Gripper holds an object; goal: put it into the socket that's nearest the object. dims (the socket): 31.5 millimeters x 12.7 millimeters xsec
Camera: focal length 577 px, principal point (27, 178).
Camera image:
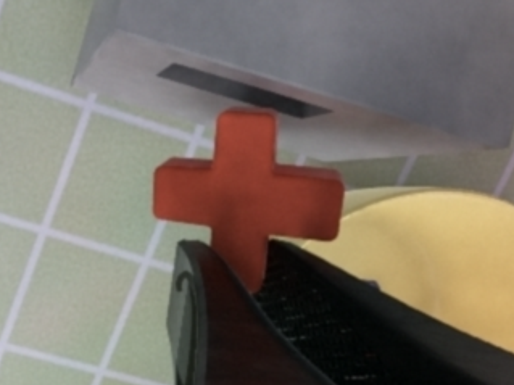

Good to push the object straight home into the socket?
Not yet. Tilt the object's rear end 11 degrees to the left and 18 degrees toward the viewer, pivoting on its leading end. Turn it 28 degrees clockwise, as seen from its rear end. Move the object 2.1 mm to the left and 4.6 mm away from the viewer. Then guide it straight in.
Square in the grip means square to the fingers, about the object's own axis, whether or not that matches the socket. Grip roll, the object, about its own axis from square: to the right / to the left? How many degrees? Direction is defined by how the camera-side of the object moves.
27 degrees left
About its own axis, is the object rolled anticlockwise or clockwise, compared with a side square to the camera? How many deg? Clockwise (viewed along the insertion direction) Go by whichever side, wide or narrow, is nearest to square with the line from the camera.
5 degrees anticlockwise
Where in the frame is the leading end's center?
(249, 109)
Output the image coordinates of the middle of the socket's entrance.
(241, 92)
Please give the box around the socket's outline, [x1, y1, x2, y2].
[154, 62, 337, 119]
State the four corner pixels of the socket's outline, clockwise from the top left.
(154, 75), (174, 62), (337, 111), (300, 119)
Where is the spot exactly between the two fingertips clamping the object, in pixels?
(229, 279)
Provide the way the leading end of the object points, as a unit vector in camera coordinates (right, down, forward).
[-0.01, -0.98, -0.21]
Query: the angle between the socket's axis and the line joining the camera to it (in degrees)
75
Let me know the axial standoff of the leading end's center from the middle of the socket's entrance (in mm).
3.9
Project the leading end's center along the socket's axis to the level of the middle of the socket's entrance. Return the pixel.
(254, 88)
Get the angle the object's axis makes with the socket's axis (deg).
21
